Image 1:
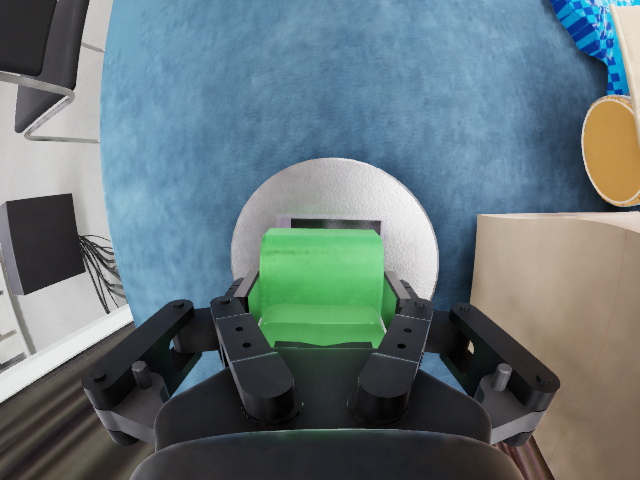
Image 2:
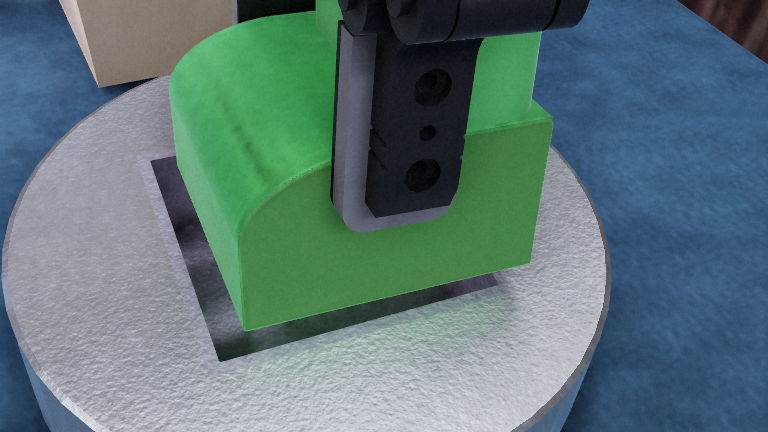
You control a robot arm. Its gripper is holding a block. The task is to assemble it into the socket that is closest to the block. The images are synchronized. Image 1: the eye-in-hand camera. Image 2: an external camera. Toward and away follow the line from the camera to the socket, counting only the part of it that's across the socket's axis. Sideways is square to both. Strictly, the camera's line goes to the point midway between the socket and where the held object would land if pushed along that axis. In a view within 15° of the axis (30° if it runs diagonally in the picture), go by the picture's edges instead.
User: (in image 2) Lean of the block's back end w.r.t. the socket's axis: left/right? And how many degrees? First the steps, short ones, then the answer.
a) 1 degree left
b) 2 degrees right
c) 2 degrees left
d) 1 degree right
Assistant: Leading end at [342, 212]
10 mm back along its center line: [343, 175]
If it were straight, that would be at [344, 180]
The difference has a component of 1.8 px left
At about 4.54 px/mm, that's 1.8 / 4.54 = 0.4 mm
Its back end leans asin(0.4 / 10) = 2° that way, so its leading end points right
=> c
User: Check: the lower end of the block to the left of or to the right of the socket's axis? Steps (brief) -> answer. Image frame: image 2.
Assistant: Leading end at [342, 212], socket at [316, 219]
Gap along the axis ≈ 5.8 mm
Pushed straight in, it lands at [341, 230]
Its miss has a component of 25.5 px right
Scale that way ≈ 4.3 px/mm
Offset = 25.5 / 4.3 = 5.9 mm
=> Right
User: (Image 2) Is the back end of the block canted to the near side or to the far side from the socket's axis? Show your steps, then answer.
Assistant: If it were straight, the block would be seen about 45° from end-on
It's seen about 55° from end-on
Its back end leans 55 - 45 = 10° to the far side, so its leading end points to the near side
=> Far side
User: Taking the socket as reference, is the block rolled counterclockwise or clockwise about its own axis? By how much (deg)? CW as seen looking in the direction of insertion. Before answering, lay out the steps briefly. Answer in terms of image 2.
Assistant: Across its leading end, its midline runs from [206, 239] to [465, 187]
Matched to the socket, that would run from [207, 241] to [464, 186]
So it's rolled about 1° clockwise
=> 1 degree clockwise
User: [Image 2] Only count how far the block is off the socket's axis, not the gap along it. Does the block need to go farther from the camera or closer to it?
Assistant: Farther from the camera, by 2.9 mm.
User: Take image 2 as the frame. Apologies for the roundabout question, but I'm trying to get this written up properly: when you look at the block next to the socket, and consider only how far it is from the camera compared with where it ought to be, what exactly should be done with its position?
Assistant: Move it farther from the camera
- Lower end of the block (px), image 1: [320, 278]
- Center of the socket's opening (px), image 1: [330, 269]
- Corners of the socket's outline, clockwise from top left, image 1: [280, 218], [382, 220], [377, 317], [283, 310]
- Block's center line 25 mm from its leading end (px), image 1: [321, 294]
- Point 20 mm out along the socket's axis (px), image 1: [325, 279]
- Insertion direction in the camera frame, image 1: [0.16, -0.19, 0.97]
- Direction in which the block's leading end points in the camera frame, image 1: [0.00, -0.22, 0.98]
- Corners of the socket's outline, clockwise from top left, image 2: [149, 160], [388, 113], [499, 284], [219, 362]
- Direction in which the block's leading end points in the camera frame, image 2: [-0.04, 0.81, 0.58]
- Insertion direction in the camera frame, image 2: [-0.08, 0.71, 0.70]
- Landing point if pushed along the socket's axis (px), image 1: [322, 275]
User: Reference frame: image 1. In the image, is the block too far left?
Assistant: Yes
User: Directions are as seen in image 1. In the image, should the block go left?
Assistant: No
